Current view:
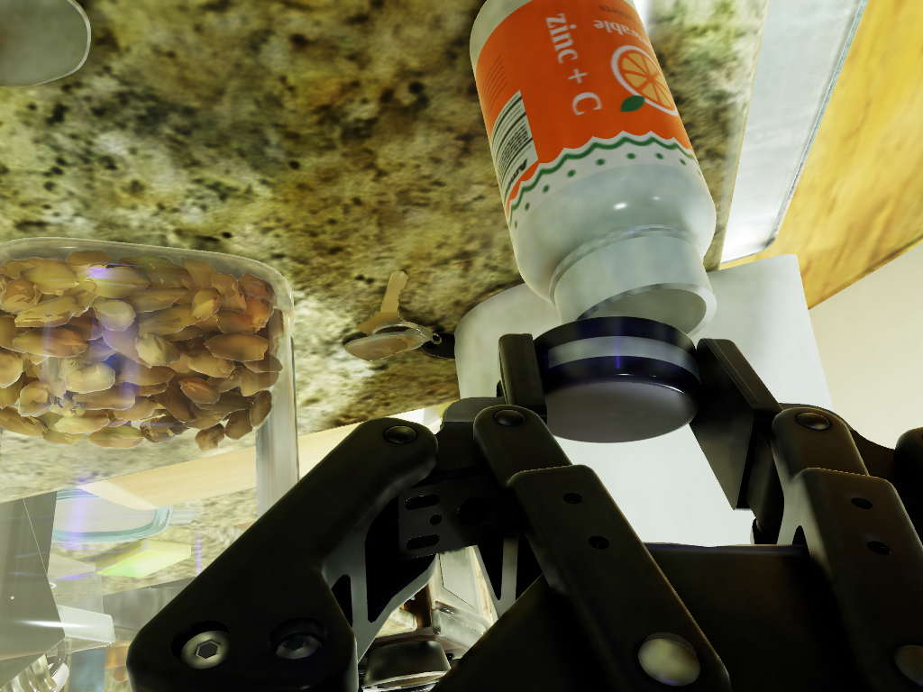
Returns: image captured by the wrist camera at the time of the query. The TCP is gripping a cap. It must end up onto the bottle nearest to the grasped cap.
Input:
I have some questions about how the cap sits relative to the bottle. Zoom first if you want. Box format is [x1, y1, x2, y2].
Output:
[410, 120, 830, 540]
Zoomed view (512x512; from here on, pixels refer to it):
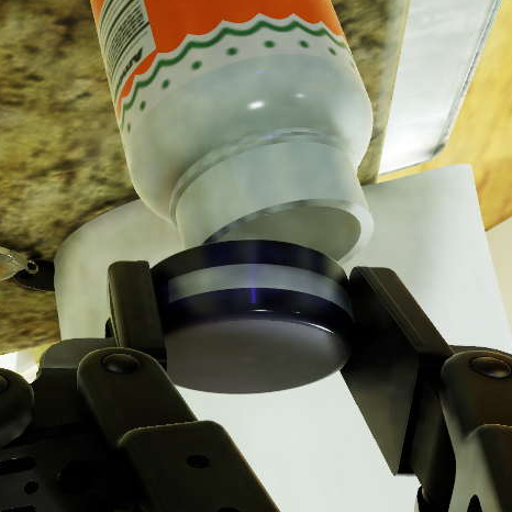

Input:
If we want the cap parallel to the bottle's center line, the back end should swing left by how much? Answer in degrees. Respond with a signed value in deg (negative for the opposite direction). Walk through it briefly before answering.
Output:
Leading end at [240, 289]
10 mm back along its center line: [243, 336]
If it were straight, that would be at [253, 335]
The difference has a component of 9.9 px left
At about 5.39 px/mm, that's 9.9 / 5.39 = 1.8 mm
Its back end leans asin(1.8 / 10) = 10° that way, so its leading end points right
=> -10

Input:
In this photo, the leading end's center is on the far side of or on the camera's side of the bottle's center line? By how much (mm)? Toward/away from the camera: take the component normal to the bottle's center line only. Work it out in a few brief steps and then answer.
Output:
Leading end at [240, 289], bottle at [280, 251]
Gap along the axis ≈ 5.3 mm
Pushed straight on, it lands at [234, 265]
Its miss has a component of 1.8 px away from the camera
Scale that way ≈ 2.3 px/mm
Offset = 1.8 / 2.3 = 0.8 mm
=> 0.8 mm to the far side

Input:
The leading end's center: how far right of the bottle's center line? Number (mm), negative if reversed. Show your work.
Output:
Leading end at [240, 289], bottle at [280, 251]
Gap along the axis ≈ 5.3 mm
Pushed straight on, it lands at [234, 265]
Its miss has a component of 48.5 px left
Scale that way ≈ 5.25 px/mm
Offset = 48.5 / 5.25 = 9.2 mm
=> -9.2
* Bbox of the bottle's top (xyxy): [188, 197, 372, 295]
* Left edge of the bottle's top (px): [190, 276]
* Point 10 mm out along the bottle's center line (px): [294, 296]
